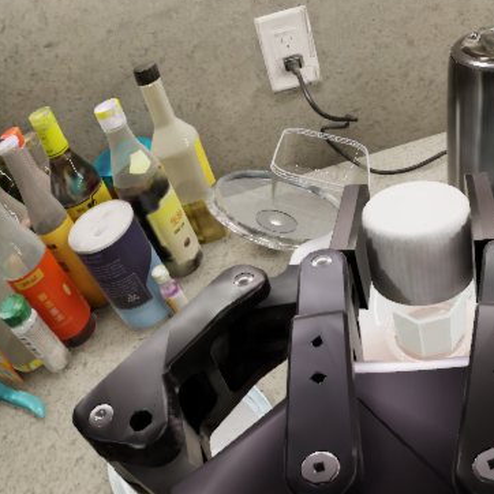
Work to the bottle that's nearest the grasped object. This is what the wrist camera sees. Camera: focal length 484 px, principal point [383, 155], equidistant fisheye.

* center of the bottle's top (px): [425, 291]
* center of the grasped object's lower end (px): [422, 271]
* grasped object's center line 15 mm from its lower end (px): [418, 231]
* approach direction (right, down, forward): [0.14, 0.82, 0.56]
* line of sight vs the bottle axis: 40°
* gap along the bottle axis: 15.5 mm
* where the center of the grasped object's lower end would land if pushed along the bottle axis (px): [426, 302]

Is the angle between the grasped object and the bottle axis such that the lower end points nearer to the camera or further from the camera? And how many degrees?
9° nearer

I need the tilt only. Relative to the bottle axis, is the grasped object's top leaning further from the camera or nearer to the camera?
further

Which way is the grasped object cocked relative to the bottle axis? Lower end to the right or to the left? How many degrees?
1° left

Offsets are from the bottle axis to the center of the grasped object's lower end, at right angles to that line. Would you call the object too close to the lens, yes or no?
Yes

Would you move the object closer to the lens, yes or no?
No
